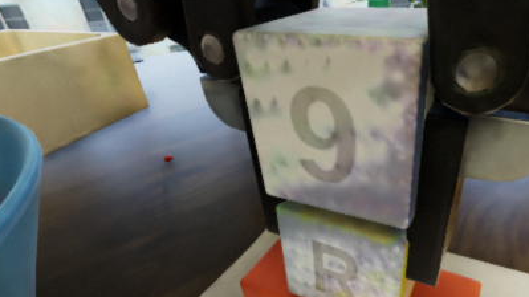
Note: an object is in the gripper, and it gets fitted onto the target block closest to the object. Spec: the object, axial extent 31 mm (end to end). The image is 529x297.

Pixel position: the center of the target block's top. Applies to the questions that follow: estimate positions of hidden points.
x=362, y=186

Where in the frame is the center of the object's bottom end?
x=360, y=173

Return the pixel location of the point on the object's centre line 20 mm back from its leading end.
x=359, y=81

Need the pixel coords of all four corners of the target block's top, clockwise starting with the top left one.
x=272, y=206, x=334, y=146, x=441, y=168, x=406, y=246

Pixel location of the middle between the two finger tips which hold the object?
x=362, y=233

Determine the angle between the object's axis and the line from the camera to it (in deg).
58°

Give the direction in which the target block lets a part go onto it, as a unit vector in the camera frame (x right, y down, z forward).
[0.02, 0.83, 0.56]

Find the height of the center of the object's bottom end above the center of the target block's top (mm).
5 mm

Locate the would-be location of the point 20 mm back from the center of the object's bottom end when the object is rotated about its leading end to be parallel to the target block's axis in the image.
x=361, y=81

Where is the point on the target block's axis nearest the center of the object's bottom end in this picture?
x=363, y=168

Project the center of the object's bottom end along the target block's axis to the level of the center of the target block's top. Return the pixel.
x=360, y=191

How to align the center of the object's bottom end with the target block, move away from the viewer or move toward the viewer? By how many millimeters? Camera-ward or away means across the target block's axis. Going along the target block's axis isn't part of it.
Away, 2 mm

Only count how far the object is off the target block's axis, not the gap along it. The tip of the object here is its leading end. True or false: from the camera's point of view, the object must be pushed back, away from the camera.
True

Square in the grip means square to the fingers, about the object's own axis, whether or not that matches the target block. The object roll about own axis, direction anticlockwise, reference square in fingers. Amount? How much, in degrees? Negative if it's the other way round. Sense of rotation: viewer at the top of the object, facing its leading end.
0

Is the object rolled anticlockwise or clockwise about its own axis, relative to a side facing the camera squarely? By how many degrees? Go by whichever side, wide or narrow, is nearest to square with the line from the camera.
Clockwise, 23°
